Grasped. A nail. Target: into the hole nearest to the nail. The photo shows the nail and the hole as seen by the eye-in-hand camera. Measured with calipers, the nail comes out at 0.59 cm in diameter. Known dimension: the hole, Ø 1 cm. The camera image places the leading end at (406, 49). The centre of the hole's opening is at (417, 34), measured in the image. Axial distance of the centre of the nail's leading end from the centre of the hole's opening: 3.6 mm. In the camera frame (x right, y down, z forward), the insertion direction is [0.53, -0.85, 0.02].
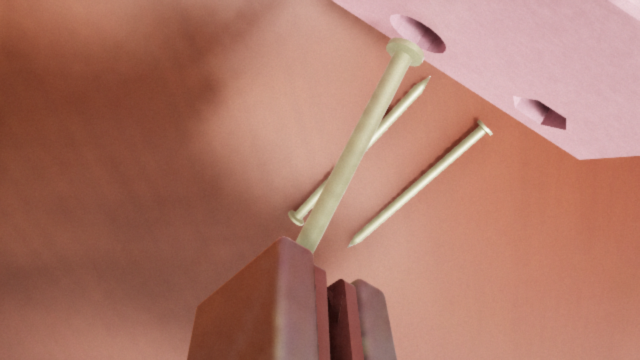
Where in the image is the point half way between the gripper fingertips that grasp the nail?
(291, 302)
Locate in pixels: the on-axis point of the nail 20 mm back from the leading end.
(347, 163)
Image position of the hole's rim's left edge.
(389, 17)
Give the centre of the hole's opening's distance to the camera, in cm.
8.9 cm
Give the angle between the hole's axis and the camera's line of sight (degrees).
71
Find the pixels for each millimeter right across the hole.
6.4
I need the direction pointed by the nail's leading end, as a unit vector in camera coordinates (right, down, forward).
[0.46, -0.87, 0.20]
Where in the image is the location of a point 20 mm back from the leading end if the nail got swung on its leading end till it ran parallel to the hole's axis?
(336, 161)
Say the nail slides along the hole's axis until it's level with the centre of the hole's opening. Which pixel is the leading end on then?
(418, 30)
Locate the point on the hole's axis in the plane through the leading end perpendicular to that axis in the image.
(405, 53)
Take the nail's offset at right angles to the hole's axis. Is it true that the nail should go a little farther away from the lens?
Yes
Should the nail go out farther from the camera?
Yes
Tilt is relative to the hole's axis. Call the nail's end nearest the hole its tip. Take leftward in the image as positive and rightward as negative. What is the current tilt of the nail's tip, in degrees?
4°
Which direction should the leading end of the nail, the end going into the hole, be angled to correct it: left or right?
right
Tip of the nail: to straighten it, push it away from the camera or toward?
Toward
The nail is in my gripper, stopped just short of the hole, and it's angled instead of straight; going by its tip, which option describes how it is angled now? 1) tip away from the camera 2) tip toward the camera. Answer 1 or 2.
1
